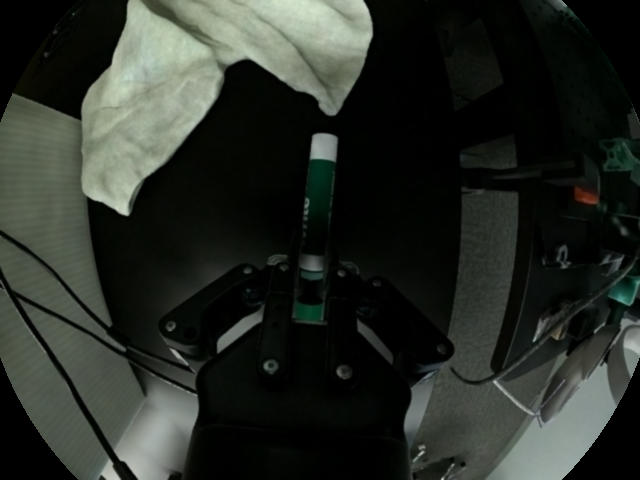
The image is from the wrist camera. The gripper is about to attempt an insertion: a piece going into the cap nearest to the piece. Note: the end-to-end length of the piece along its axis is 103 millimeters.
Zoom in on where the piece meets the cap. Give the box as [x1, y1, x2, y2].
[230, 180, 370, 320]
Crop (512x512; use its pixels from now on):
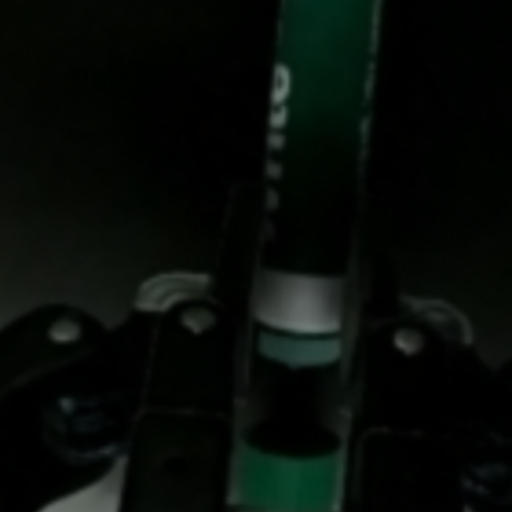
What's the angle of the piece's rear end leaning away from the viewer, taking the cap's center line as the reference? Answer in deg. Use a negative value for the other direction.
0
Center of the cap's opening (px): (292, 438)
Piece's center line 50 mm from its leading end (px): (320, 114)
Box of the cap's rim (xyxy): [250, 422, 333, 456]
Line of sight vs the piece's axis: 72°
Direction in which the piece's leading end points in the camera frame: [-0.10, 0.98, 0.14]
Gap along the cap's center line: 15.4 mm
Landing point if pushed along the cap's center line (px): (290, 440)
